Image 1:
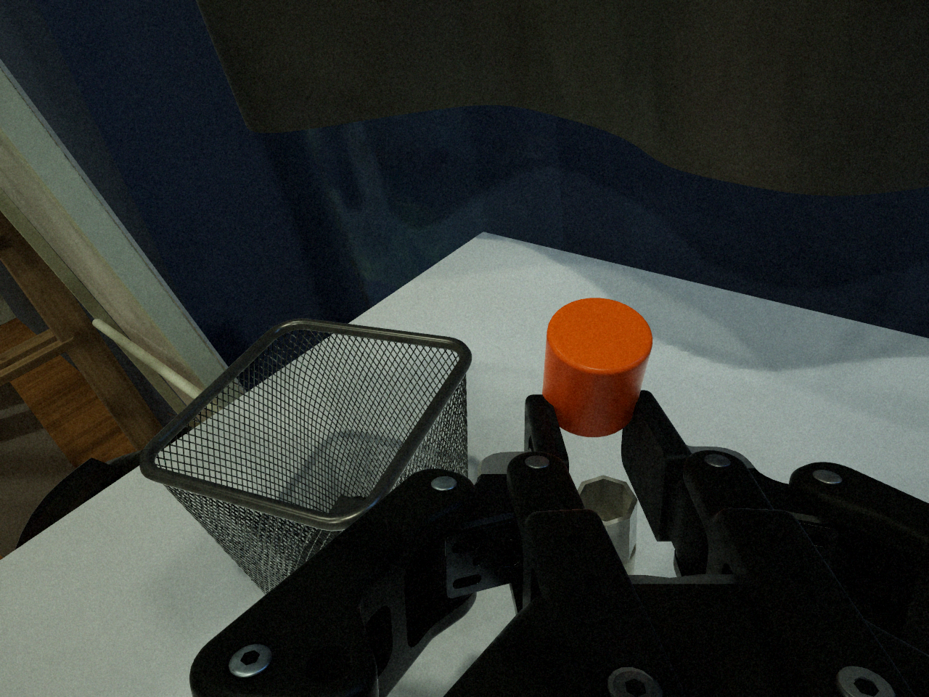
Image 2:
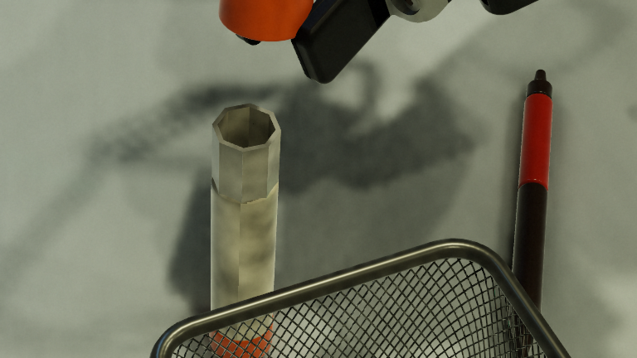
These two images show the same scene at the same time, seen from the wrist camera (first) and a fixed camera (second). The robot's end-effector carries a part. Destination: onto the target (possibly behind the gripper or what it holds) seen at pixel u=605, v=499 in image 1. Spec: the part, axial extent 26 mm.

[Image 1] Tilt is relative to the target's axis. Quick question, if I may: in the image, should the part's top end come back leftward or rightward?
It should come back 7° leftward.
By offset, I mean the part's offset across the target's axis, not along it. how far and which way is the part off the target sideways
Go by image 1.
3.9 mm left
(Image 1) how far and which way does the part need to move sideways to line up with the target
3.9 mm right
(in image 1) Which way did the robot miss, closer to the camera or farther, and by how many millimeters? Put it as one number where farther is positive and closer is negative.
-1.9 mm
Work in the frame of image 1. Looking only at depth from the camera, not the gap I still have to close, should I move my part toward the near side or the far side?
Toward the far side.
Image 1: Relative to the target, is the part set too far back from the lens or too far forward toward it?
Too far forward toward the lens, 1.9 mm.
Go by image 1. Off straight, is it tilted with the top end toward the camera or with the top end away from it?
Top toward
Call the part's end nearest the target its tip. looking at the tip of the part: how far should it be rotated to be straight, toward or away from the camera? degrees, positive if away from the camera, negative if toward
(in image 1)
-10°
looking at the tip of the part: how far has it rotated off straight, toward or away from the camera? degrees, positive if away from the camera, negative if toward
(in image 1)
+10°
